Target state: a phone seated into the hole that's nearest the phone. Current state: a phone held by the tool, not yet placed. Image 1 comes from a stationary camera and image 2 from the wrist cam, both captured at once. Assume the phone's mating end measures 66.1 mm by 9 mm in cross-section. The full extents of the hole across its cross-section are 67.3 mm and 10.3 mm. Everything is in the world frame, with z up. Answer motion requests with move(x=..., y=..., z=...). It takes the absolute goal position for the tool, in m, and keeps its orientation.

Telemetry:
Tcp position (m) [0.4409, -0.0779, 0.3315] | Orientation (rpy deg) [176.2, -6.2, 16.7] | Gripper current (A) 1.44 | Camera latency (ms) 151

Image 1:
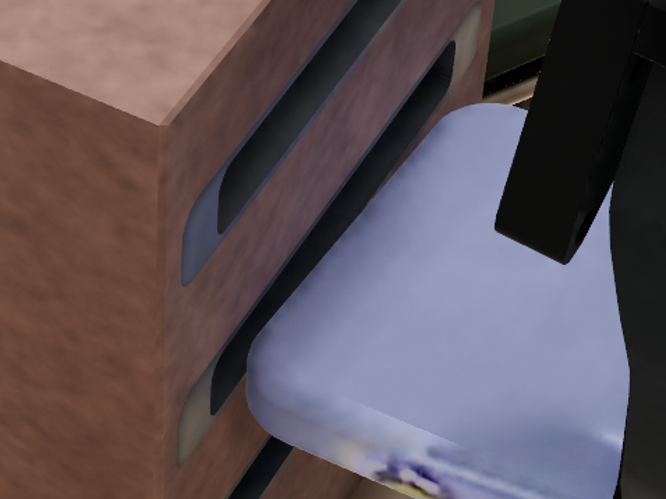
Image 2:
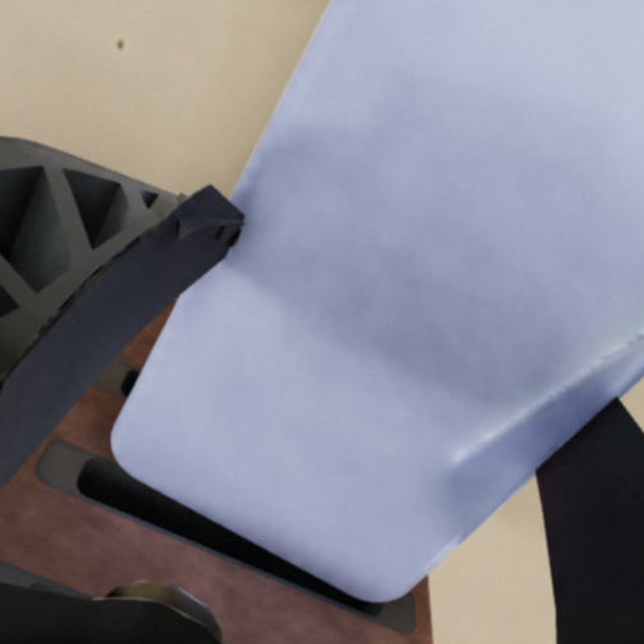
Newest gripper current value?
1.44 A
